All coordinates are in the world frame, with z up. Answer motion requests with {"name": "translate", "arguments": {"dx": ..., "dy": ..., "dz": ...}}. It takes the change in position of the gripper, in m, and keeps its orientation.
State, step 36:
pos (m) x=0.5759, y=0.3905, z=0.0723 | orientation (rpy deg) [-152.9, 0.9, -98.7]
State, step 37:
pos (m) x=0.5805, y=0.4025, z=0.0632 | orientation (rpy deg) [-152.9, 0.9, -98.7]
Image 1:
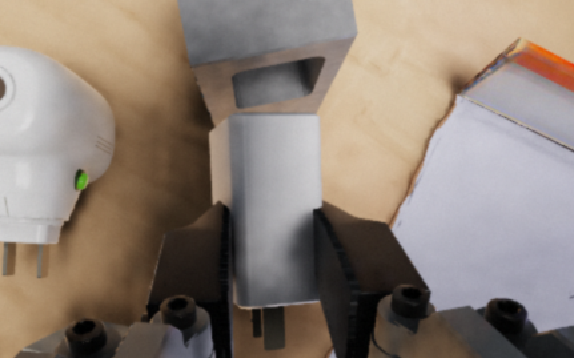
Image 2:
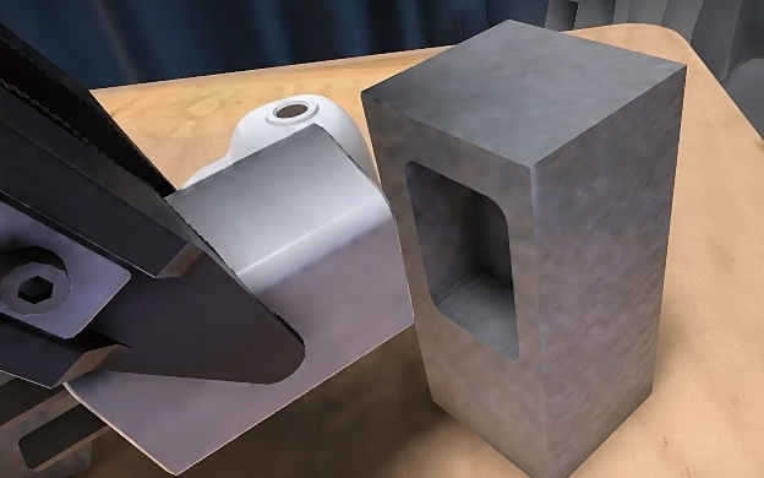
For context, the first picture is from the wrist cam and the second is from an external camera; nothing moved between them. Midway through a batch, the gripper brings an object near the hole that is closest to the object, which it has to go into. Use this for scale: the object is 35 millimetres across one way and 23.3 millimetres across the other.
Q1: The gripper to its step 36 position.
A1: {"name": "translate", "arguments": {"dx": -0.0046, "dy": -0.0120, "dz": 0.0091}}
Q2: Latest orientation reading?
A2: [-152.9, 0.9, -98.7]
